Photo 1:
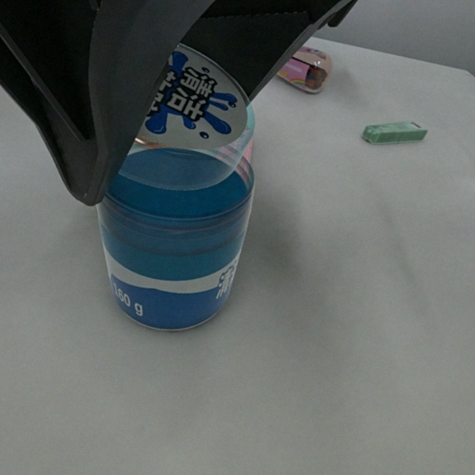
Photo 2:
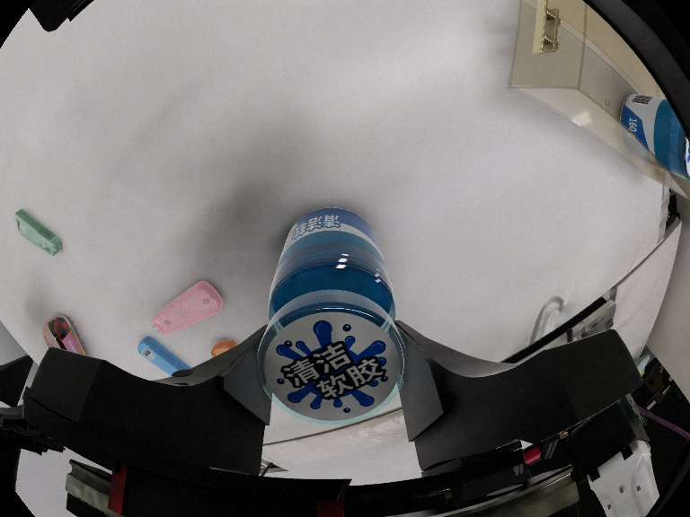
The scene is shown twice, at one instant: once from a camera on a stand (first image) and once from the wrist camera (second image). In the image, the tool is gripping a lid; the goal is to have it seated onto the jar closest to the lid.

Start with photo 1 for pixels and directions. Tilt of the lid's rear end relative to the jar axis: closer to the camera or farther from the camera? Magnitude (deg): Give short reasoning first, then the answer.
If it were straight, the lid would be seen about 64° from end-on
It's seen about 52° from end-on
Its rear end leans 64 - 52 = 12° closer to the camera, so its leading end points farther from the camera
=> 12° closer
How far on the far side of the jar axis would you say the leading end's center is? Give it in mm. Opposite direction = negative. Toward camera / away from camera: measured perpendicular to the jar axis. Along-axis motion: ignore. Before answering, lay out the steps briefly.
Photo 1: leading end at (162, 123), jar at (178, 166)
Photo 2: leading end at (331, 354), jar at (332, 320)
Let g be the gap along the axis, d the offset away from photo 1's camera, and s the offset to the right in photo 1
s ≈ -6.7 mm
In photo 1 it looks 15.5 mm out along the axis: 0.84 g + 0.54 d + 0.02 s = 15.5
In photo 2 it looks -0.5 mm across the axis (right is positive): -0.71 d - 0.7 s = -0.5
Solving: g = 13.9 mm, d = 7.3 mm
=> 7.3
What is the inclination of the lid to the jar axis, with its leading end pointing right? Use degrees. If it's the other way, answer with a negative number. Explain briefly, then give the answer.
Leading end at (162, 123)
10 mm back along its center line: (168, 102)
If it were straight, that would be at (162, 97)
The difference has a component of 6.0 px right
At about 2.83 px/mm, that's 6.0 / 2.83 = 2.1 mm
Its rear end leans asin(2.1 / 10) = 12° that way, so its leading end points left
=> -12
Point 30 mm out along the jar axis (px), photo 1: (182, 90)
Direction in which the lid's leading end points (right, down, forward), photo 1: [-0.39, 0.52, 0.76]
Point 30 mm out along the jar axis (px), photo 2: (333, 368)
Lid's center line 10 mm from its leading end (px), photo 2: (332, 366)
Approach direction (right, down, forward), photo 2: [-0.05, -0.49, 0.87]
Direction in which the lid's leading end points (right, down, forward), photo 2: [-0.05, -0.21, 0.98]
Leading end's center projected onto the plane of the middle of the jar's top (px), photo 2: (331, 334)
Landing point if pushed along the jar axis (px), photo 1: (162, 155)
